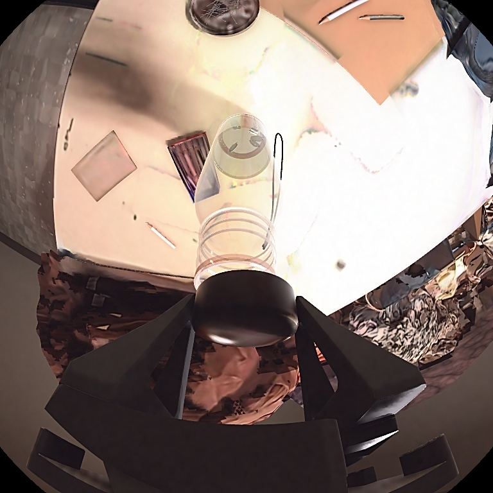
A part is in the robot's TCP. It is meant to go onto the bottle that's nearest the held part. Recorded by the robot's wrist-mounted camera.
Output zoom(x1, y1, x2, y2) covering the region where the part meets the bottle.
zoom(160, 200, 320, 360)
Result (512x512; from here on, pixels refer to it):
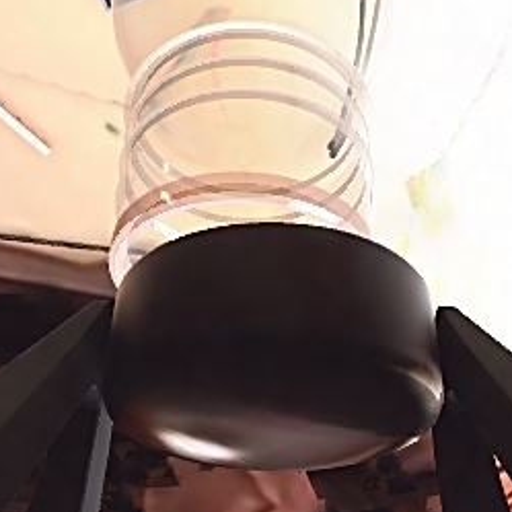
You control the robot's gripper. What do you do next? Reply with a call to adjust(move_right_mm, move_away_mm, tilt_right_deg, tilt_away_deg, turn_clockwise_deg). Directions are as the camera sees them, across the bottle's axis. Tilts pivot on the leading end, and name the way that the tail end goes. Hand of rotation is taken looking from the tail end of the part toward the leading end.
adjust(-5.6, -2.6, 1, 0, 0)
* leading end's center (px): (274, 315)
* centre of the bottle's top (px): (241, 280)
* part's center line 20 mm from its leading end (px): (272, 423)
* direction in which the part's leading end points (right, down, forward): [0.01, -0.73, 0.69]
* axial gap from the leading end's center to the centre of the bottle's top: 5.3 mm
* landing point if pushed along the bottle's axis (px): (274, 289)
